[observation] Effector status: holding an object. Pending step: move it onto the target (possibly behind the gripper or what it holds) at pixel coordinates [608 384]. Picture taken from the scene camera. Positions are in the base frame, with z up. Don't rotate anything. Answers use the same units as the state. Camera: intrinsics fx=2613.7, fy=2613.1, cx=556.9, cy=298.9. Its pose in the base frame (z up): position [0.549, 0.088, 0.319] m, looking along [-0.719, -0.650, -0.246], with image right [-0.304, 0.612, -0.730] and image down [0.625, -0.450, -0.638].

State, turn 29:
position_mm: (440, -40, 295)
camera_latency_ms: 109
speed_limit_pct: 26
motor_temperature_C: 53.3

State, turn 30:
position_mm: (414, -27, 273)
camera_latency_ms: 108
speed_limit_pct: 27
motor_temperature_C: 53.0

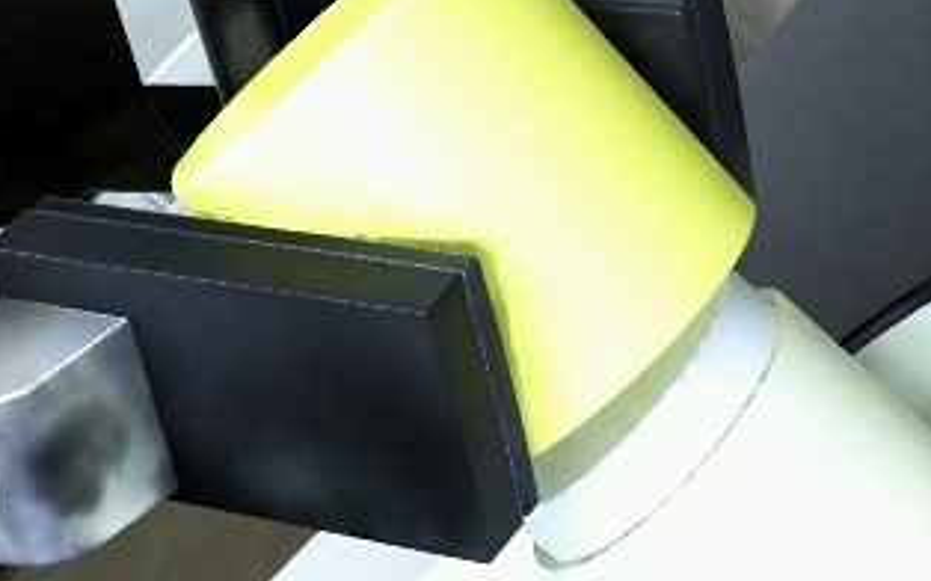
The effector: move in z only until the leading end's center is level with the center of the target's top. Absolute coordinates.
(414, -27, 270)
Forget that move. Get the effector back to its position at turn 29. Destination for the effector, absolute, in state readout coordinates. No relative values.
(440, -40, 295)
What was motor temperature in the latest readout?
53.0 C
